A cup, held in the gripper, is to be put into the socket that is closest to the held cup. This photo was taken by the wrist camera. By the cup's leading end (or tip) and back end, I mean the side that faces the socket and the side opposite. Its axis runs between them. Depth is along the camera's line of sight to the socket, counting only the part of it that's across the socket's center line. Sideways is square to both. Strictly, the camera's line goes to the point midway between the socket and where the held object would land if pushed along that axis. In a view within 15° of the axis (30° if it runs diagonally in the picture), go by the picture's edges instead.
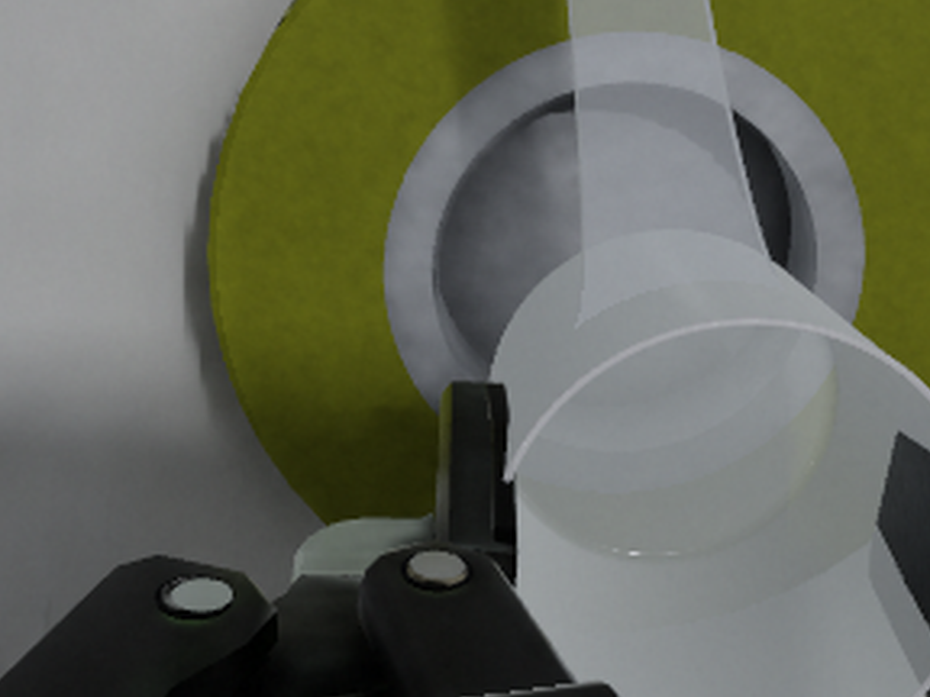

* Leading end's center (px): (662, 399)
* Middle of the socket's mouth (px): (625, 275)
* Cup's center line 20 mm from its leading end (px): (688, 456)
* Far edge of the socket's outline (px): (686, 438)
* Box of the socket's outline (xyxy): [431, 82, 817, 451]
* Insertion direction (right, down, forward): [-0.05, -0.37, 0.93]
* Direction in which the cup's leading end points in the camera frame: [-0.05, -0.30, 0.95]
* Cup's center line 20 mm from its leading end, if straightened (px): (687, 468)
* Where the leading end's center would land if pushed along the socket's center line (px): (649, 364)
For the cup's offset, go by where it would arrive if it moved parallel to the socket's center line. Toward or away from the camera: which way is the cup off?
Away from the camera
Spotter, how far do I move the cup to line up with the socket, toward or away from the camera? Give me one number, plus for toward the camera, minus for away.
+12.6 mm
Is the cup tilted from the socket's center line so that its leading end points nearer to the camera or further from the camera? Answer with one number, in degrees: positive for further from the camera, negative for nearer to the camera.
4
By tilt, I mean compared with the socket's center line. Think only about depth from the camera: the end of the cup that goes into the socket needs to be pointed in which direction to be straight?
Toward the camera
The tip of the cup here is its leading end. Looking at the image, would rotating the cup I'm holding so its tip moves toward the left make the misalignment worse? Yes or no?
Yes
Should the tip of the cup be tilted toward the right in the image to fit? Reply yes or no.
yes
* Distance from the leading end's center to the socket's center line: 12.6 mm
